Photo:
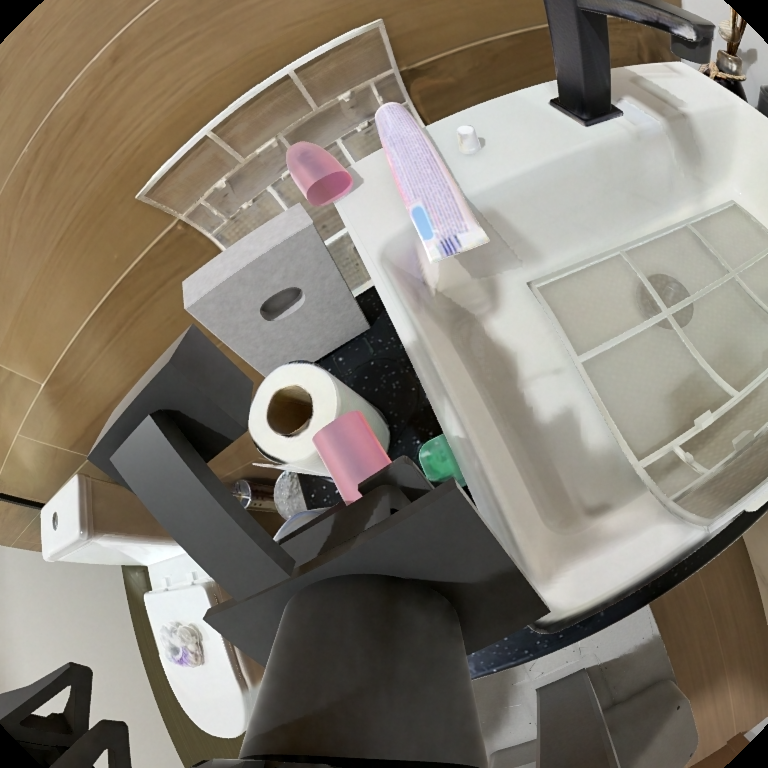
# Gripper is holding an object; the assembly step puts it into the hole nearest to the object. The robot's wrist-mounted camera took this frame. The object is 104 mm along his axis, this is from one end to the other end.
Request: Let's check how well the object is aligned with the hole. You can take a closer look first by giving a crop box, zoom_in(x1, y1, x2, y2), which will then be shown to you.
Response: zoom_in(120, 190, 480, 550)
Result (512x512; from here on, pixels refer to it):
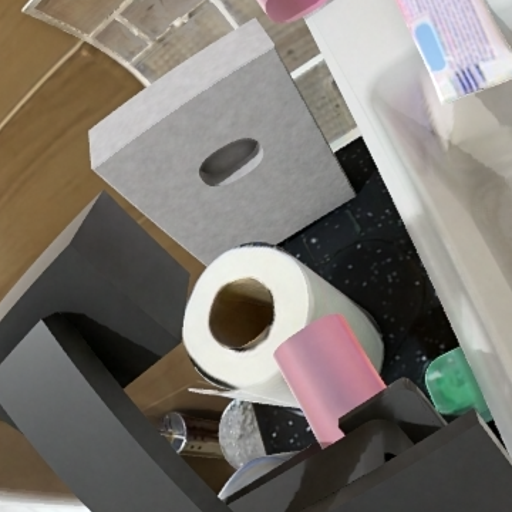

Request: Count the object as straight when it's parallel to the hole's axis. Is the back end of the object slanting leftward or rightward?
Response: It slants rightward.

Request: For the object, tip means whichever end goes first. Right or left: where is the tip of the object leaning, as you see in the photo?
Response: left

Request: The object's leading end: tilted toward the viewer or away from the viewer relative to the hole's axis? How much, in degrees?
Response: Toward, 1°

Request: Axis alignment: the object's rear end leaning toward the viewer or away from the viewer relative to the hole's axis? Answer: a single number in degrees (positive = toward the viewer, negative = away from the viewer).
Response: -1

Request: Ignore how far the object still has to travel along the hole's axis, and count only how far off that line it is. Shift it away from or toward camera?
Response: Away

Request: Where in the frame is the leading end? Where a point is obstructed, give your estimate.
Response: [309, 338]

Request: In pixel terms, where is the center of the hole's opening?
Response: [231, 162]

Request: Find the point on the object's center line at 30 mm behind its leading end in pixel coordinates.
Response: [342, 397]

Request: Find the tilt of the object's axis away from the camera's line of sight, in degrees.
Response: 64°

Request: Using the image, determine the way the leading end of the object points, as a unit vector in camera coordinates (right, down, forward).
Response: [-0.50, -0.73, 0.47]

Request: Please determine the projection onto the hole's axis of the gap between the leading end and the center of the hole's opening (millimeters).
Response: 124.4 mm

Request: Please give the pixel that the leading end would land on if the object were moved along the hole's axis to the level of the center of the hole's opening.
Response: [228, 157]

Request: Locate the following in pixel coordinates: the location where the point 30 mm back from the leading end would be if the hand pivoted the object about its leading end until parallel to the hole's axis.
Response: [338, 399]
